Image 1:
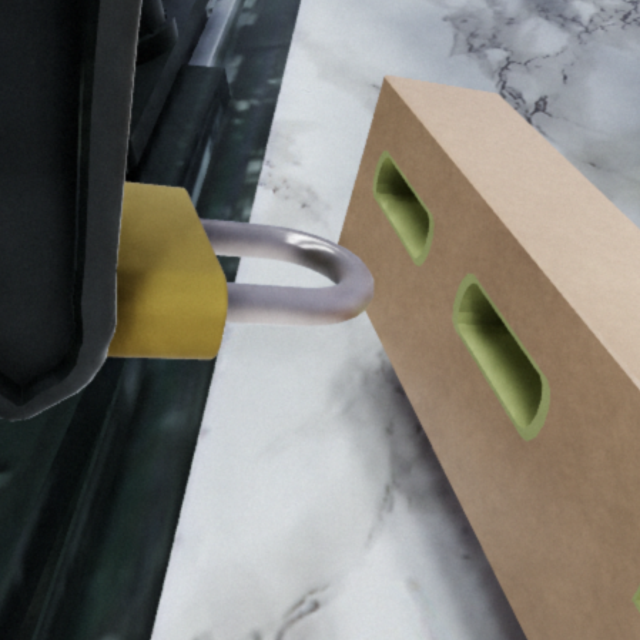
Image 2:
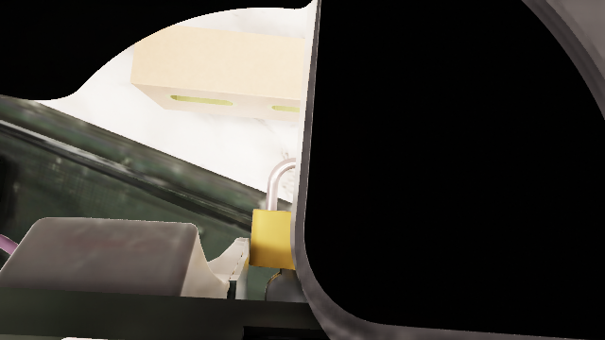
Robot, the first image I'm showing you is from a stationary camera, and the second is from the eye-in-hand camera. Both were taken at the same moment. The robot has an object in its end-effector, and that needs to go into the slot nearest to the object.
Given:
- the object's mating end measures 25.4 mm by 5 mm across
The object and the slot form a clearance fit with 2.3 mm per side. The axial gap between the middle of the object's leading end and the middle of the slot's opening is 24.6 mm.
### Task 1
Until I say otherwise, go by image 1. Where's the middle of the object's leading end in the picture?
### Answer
(369, 278)
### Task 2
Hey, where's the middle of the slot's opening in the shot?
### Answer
(496, 351)
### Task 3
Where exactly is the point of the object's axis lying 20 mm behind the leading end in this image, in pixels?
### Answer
(230, 268)
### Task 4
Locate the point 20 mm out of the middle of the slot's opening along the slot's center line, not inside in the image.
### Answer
(379, 346)
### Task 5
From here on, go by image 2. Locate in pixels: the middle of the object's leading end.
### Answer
(297, 157)
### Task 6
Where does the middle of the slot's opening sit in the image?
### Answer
(302, 110)
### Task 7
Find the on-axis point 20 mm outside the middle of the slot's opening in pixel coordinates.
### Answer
(298, 150)
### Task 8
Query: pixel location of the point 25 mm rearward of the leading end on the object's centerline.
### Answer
(293, 213)
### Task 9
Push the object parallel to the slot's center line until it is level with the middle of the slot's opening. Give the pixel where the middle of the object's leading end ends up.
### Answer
(302, 104)
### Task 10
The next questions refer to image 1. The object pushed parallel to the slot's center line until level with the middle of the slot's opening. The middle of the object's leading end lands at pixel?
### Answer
(519, 289)
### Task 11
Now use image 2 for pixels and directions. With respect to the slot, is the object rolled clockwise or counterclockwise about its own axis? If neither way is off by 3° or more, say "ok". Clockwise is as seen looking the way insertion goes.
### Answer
Counterclockwise
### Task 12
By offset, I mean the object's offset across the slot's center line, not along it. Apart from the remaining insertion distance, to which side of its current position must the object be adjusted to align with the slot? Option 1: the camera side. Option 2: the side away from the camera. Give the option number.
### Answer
2
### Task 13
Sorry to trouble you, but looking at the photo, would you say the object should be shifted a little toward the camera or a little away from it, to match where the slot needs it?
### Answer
away
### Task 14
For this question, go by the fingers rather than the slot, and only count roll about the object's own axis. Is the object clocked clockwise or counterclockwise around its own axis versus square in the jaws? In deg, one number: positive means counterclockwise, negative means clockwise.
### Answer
7
